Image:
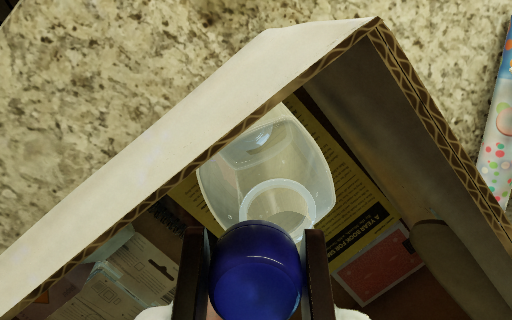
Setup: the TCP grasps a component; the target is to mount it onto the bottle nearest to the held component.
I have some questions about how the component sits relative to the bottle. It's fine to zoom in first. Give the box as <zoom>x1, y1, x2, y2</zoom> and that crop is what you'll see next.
<zoom>160, 110, 370, 320</zoom>
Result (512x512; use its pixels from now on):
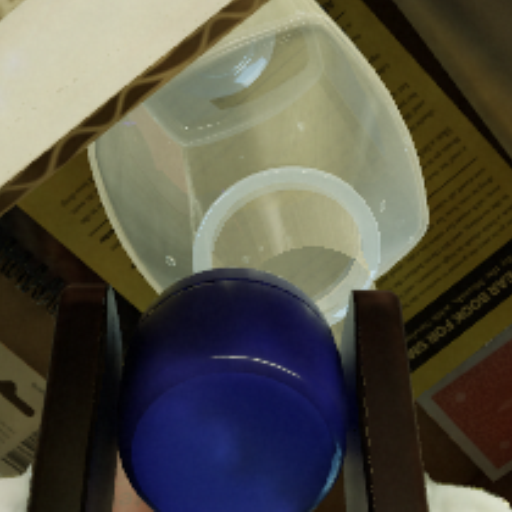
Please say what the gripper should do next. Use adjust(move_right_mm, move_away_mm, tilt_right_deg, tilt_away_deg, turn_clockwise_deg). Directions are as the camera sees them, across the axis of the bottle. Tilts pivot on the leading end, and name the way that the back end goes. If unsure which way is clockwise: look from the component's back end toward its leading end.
adjust(12.3, 0.4, 6, 1, 0)
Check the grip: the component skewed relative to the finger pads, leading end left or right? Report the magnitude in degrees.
0°
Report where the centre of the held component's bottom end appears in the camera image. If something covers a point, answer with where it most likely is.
(233, 353)
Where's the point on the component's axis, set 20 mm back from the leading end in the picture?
(232, 445)
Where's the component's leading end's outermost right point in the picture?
(333, 333)
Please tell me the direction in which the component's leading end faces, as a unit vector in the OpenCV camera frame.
[0.01, -0.35, 0.94]
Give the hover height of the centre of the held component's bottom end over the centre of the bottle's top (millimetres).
6 mm
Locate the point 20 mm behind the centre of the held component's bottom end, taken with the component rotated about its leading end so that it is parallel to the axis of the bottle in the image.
(249, 443)
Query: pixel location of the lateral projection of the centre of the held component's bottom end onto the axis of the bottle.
(313, 334)
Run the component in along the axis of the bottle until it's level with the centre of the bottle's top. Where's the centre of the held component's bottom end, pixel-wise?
(229, 330)
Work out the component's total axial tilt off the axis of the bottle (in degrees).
6°
